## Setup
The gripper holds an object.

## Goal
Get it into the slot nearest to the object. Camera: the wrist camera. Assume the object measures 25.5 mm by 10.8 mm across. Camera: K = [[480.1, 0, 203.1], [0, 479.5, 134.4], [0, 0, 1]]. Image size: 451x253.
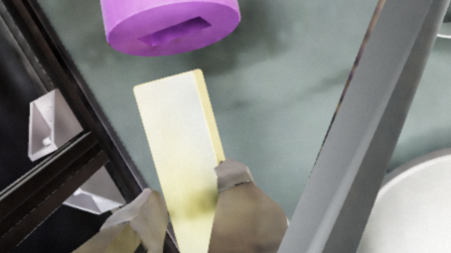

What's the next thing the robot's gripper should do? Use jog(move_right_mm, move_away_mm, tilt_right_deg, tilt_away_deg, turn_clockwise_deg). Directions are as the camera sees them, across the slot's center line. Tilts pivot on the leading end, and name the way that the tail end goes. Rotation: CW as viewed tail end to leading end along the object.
jog(6.1, -2.0, -5, -17, -3)
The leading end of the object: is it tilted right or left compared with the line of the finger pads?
right
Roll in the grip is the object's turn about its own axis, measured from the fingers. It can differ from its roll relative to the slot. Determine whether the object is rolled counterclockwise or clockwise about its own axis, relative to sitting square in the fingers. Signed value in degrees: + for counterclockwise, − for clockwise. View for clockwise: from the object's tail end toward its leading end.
6
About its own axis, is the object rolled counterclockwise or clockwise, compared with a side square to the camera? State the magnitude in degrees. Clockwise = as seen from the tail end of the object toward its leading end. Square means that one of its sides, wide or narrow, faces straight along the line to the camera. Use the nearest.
counterclockwise, 22 degrees
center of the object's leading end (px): (166, 77)
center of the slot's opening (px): (174, 32)
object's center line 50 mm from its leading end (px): (200, 199)
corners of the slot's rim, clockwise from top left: (136, 38), (199, 15), (212, 25), (152, 46)
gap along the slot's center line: 17 mm
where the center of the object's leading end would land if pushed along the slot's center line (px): (159, 36)
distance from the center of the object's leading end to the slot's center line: 6 mm
